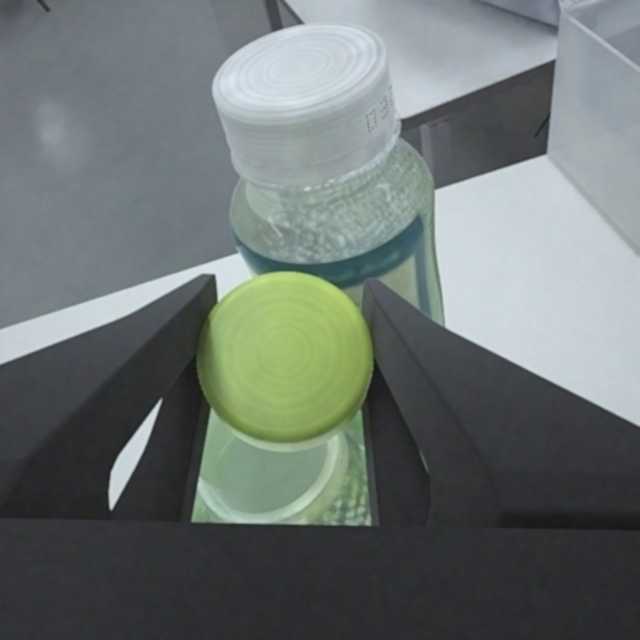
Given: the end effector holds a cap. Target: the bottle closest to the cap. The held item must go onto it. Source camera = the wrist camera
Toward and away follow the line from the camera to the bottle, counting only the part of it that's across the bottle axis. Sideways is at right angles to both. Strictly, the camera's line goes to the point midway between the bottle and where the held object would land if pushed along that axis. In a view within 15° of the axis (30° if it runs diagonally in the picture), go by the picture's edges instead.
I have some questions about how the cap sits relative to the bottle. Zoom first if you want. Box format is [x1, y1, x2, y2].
[140, 220, 470, 550]
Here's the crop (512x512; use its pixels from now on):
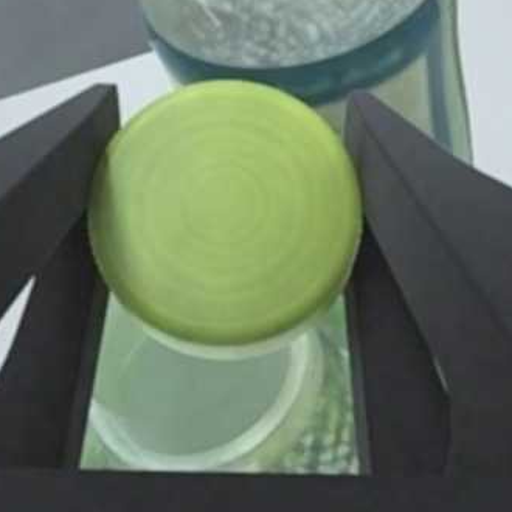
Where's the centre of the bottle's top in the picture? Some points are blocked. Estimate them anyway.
(169,318)
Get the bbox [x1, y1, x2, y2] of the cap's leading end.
[100, 110, 356, 359]
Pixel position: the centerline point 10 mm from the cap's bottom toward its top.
(225,208)
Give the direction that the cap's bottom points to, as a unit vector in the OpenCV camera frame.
[-0.02, 0.30, 0.95]
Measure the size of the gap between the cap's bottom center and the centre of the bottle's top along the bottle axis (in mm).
8
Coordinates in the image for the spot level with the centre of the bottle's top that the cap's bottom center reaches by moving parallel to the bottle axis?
(243,265)
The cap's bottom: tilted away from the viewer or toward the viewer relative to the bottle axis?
Away
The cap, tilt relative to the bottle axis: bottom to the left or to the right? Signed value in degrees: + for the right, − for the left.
-1
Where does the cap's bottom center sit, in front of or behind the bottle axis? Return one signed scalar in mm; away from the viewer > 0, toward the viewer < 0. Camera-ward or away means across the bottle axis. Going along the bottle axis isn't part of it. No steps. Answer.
2
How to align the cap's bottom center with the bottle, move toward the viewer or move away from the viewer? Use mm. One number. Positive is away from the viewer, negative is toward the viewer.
-2
